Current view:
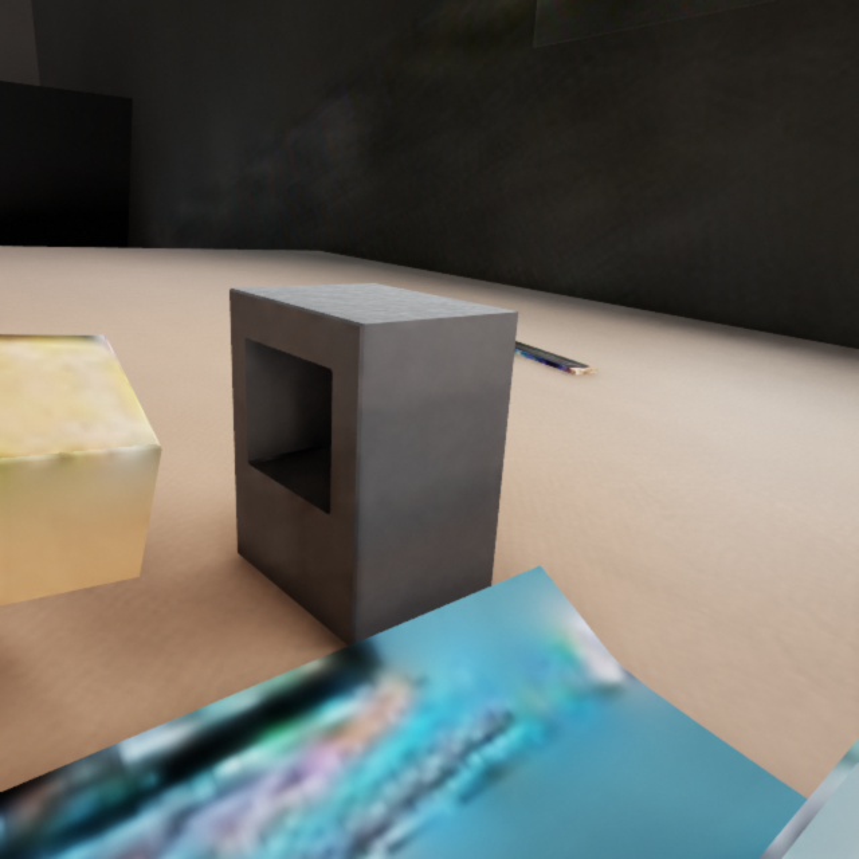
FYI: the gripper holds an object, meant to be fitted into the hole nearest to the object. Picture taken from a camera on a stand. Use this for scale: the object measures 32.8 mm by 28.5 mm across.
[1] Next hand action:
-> Tilt the object's tail end 5 degrees down in the image, pivoting on its leading end. Turn it 21 degrees counterclockwise, as seen from its tail end. Shift the object 1.1 mm farther from the camera. Then push it straight in.
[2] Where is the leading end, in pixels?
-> [124, 453]
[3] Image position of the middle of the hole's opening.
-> [285, 422]
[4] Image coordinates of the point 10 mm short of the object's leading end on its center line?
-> [60, 459]
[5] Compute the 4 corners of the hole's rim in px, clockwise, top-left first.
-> [244, 337], [332, 369], [330, 515], [247, 463]
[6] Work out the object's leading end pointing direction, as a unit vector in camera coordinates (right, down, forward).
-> [0.76, -0.08, 0.64]
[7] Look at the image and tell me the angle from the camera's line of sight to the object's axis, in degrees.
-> 74 degrees
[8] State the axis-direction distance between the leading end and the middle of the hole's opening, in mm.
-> 32.4 mm
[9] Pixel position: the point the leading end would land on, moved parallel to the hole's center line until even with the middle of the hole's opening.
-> [288, 423]
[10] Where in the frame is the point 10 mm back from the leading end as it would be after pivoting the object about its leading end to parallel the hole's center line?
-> [61, 464]
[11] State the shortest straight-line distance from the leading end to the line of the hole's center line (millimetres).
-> 1.1 mm
